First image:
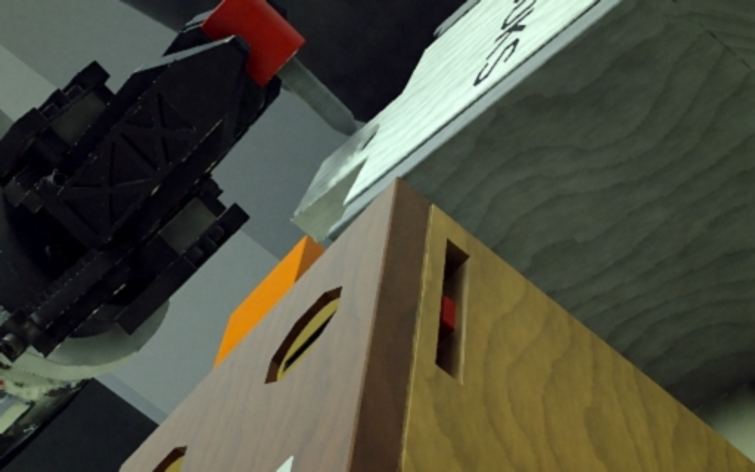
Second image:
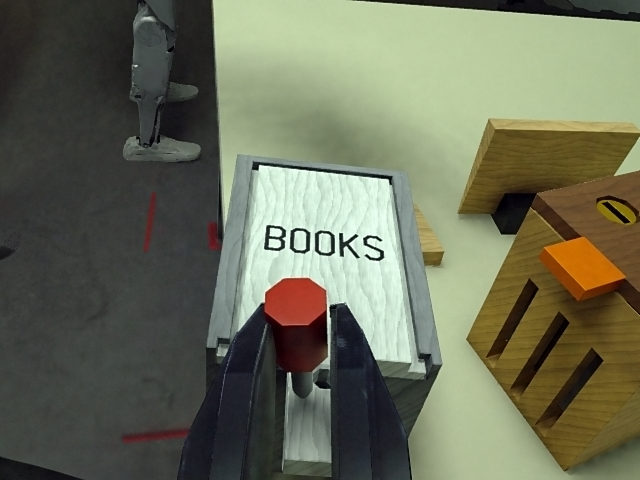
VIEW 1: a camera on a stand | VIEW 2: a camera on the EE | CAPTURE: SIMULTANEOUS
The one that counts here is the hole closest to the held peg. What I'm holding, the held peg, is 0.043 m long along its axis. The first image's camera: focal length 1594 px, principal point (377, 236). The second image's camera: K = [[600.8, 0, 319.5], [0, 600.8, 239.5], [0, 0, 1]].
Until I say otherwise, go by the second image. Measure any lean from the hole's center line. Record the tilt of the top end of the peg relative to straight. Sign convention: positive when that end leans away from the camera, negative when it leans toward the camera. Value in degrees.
-3°
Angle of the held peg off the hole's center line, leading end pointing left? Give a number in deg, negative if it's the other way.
-8
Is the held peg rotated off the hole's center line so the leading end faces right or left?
right
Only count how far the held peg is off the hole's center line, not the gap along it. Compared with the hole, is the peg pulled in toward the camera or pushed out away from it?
Pulled in
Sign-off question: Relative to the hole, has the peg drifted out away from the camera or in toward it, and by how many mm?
In toward the camera, 8.8 mm
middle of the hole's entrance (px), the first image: (366, 139)
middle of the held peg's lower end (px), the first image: (354, 132)
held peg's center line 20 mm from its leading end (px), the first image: (293, 73)
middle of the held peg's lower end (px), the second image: (303, 394)
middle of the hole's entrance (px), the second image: (325, 376)
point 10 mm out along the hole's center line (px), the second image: (329, 357)
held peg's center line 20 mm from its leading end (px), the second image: (300, 355)
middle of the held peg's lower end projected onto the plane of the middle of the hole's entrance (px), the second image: (302, 397)
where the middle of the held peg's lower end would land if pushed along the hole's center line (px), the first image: (359, 136)
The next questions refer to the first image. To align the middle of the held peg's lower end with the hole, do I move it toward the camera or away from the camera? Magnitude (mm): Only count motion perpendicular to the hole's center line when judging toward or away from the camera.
10.2 mm toward
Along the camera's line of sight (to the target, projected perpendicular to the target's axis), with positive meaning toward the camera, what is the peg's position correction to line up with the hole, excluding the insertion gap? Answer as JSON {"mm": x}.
{"mm": 10.2}
